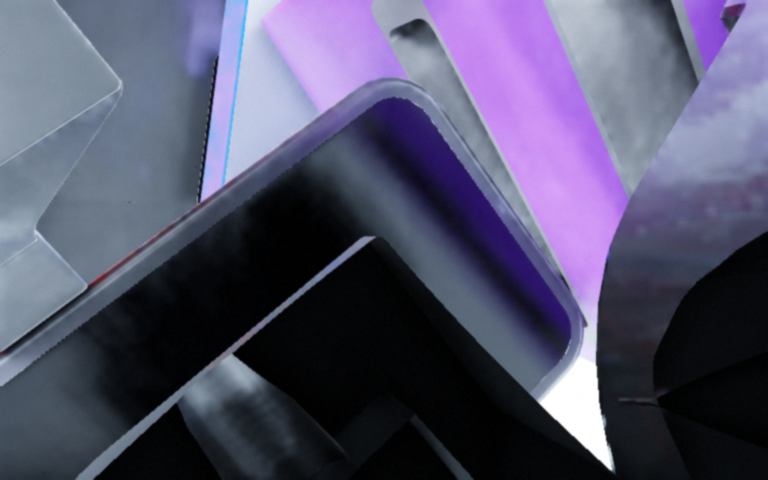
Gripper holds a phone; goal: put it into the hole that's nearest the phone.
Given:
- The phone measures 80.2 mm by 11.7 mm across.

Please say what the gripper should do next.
Turn the phone 12.3° clockwise, as seen from its tail end. Move the phone 2.8 mm toward the top of the picture. Then guide it straight in.
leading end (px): (500, 204)
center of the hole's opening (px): (496, 192)
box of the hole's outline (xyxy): [385, 14, 592, 331]
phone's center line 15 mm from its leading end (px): (454, 245)
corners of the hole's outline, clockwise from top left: (385, 32), (425, 14), (592, 331), (543, 312)
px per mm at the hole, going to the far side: 2.0
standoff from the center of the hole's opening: 1.7 mm
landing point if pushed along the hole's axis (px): (505, 200)
